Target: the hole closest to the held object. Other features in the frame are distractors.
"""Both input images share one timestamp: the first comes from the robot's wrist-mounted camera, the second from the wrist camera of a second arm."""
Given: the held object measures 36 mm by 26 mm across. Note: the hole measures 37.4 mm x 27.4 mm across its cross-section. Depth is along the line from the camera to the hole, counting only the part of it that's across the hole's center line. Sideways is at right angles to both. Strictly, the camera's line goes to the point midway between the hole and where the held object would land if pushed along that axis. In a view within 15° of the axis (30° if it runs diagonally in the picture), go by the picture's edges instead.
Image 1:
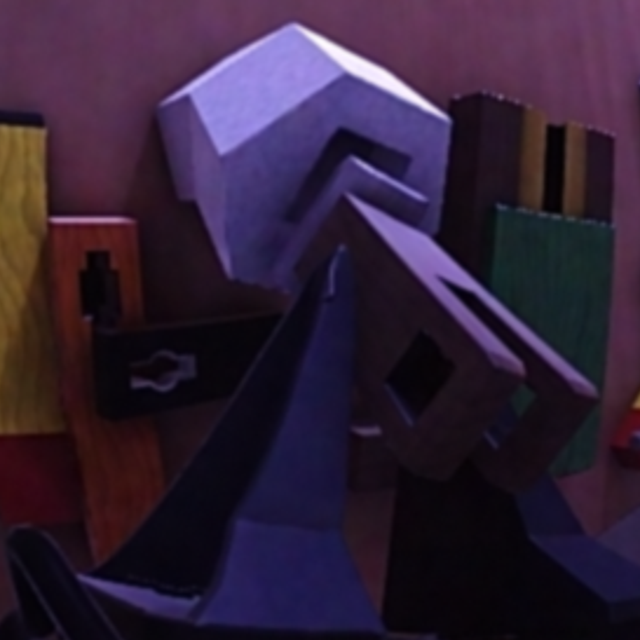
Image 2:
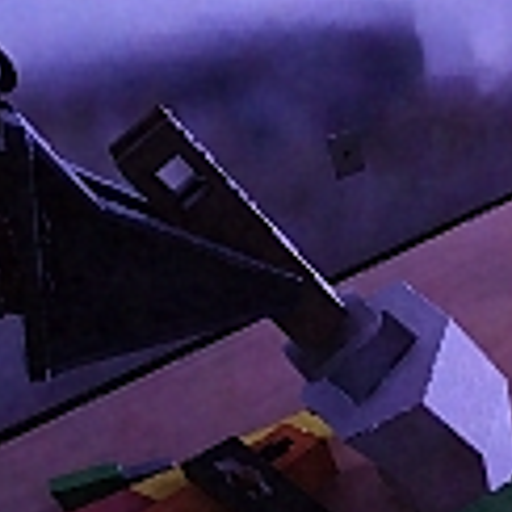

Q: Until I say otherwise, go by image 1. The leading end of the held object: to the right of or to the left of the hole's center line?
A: Left
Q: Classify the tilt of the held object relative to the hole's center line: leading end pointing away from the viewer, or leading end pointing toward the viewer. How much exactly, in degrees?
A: Away, 13 degrees
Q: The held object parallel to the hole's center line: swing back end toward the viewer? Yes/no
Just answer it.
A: No
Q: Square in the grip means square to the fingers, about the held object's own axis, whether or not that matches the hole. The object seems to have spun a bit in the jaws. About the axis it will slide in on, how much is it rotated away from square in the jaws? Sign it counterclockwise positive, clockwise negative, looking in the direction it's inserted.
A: -6°
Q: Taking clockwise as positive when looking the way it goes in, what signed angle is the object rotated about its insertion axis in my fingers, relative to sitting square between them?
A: 6°
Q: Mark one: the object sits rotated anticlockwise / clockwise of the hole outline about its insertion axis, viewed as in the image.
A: clockwise
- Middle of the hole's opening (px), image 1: [342, 201]
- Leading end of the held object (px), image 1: [348, 235]
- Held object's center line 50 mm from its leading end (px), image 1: [431, 340]
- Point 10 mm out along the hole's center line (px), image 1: [358, 221]
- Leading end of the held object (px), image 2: [340, 343]
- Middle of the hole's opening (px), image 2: [371, 358]
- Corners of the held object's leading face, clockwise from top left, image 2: [297, 361], [365, 301], [385, 325], [313, 387]
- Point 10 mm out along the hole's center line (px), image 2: [353, 342]
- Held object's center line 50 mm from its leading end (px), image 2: [226, 225]
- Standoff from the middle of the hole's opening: 12 mm
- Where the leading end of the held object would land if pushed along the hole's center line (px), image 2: [363, 362]
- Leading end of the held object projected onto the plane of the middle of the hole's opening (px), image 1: [329, 210]
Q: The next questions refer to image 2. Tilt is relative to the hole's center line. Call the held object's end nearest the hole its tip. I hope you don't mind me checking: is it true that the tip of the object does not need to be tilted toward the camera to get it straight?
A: Yes
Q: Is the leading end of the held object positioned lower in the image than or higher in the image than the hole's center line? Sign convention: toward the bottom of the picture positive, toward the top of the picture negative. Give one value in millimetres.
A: 4
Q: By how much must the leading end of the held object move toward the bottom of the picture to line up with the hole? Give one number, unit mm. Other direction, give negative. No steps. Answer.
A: -4
